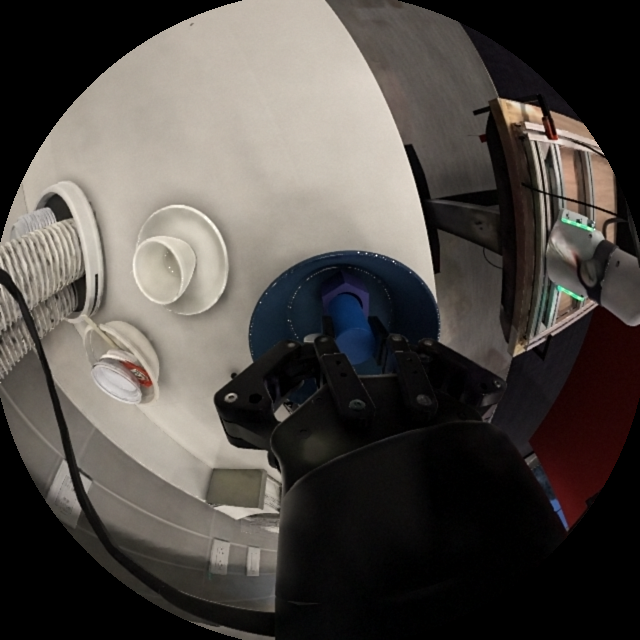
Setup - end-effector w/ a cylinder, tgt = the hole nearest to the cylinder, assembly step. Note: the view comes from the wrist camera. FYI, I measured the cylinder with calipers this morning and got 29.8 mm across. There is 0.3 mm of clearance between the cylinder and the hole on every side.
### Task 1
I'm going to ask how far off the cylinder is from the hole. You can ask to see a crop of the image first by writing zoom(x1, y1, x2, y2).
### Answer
zoom(280, 290, 390, 400)
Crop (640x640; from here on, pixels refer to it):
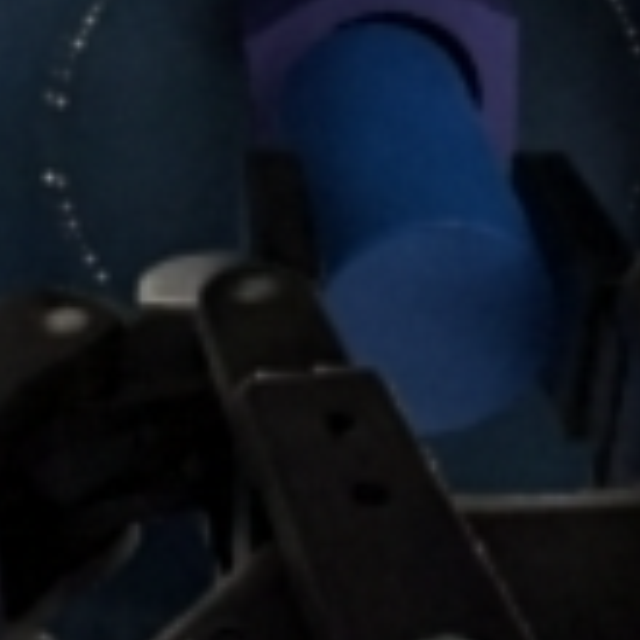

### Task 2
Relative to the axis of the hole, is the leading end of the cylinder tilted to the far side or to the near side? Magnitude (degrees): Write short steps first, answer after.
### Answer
Leading end at (370, 112)
50 mm back along its center line: (420, 289)
If it were straight, that would be at (417, 304)
The difference has a component of 13.2 px to the near side
At about 6.64 px/mm, that's 13.2 / 6.64 = 2.0 mm
Its back end leans asin(2.0 / 50) = 2° that way, so its leading end points to the far side
So: 2° to the far side

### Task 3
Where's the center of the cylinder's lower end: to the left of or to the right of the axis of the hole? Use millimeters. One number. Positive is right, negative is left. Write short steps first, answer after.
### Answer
Leading end at (370, 112), hole at (385, 102)
Gap along the axis ≈ 2.4 mm
Pushed straight in, it lands at (368, 105)
Its miss has a component of 16.3 px left
Scale that way ≈ 6.45 px/mm
Offset = 16.3 / 6.45 = 2.5 mm
So: -2.5
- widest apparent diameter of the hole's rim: 196 px
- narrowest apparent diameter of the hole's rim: 173 px
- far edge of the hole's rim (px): (405, 183)
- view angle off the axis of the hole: 28°
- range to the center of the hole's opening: 20.5 cm
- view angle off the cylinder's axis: 26°
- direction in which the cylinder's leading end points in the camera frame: [-0.03, -0.47, 0.88]
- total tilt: 3°
